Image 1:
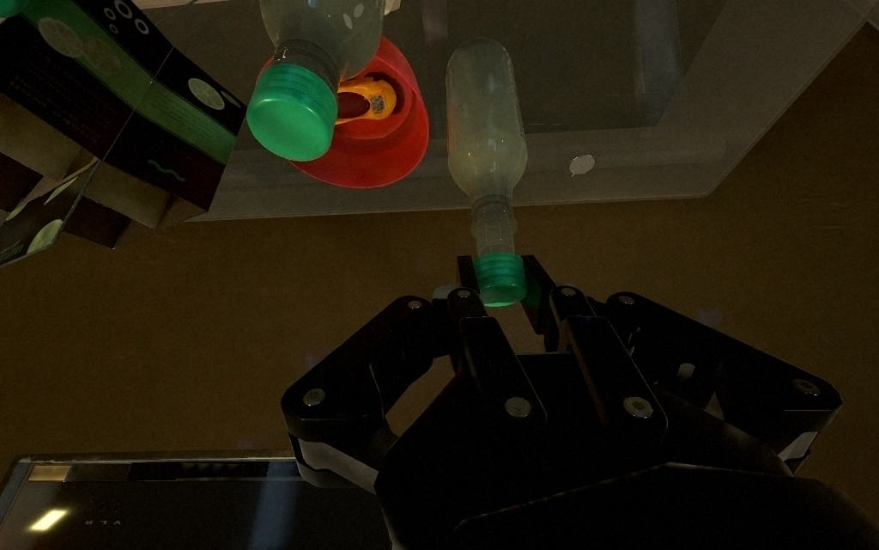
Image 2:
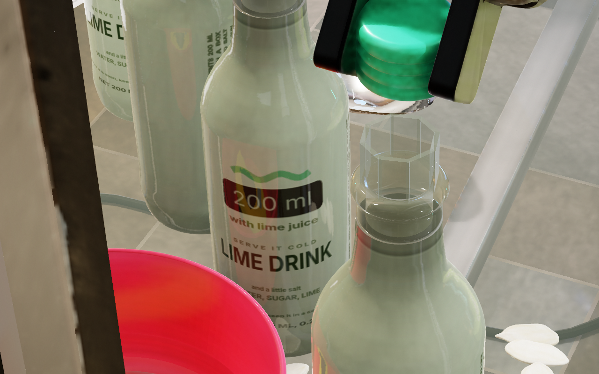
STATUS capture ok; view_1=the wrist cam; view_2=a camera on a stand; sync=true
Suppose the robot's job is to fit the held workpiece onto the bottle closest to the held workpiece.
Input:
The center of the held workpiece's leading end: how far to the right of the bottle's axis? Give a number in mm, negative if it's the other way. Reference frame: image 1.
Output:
-0.8
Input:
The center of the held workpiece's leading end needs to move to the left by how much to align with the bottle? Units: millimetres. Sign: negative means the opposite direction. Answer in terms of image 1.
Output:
-0.8
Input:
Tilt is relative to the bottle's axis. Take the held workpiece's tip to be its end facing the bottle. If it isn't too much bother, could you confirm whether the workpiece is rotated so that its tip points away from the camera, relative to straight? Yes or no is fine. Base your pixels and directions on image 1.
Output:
No
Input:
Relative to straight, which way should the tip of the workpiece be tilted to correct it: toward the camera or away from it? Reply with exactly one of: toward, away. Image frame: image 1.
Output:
away
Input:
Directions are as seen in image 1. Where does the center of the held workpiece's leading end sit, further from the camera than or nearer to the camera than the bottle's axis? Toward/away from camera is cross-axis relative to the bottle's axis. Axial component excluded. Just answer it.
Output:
Nearer
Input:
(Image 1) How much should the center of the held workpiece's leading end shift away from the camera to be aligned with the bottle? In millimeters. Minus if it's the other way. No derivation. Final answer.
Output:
+10.6
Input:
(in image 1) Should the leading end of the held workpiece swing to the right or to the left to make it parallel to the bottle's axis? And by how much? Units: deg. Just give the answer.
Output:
Right, 1°
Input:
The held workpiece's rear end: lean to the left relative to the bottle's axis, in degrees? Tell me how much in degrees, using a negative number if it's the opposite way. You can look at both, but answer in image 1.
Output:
-1
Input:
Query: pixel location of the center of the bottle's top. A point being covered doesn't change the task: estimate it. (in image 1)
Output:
(496, 253)
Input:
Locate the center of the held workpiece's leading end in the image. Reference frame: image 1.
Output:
(496, 264)
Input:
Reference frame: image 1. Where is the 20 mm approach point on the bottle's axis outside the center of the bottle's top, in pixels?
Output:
(499, 287)
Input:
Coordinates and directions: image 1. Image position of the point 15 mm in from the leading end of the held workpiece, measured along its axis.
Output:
(499, 293)
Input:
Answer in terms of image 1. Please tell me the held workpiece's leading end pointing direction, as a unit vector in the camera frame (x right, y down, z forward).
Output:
[-0.03, -0.89, 0.45]
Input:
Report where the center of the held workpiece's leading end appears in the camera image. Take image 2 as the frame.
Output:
(406, 70)
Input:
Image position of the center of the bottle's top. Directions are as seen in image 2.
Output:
(399, 137)
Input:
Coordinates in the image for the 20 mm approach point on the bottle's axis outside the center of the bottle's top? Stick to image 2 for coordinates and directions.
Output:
(400, 73)
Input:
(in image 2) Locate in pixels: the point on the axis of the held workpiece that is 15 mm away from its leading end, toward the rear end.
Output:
(408, 22)
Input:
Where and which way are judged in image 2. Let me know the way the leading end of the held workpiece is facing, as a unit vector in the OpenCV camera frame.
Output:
[0.02, 0.74, 0.67]
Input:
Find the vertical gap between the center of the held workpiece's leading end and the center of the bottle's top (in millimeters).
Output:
13.0 mm
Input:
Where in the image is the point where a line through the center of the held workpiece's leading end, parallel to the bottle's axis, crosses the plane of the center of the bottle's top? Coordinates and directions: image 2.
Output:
(406, 111)
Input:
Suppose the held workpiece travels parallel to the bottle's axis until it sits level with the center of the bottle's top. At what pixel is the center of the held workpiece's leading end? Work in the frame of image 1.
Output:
(493, 242)
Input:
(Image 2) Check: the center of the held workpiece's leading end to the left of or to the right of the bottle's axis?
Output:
Right
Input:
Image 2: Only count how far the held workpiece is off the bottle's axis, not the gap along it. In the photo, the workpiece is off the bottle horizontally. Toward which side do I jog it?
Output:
The left side
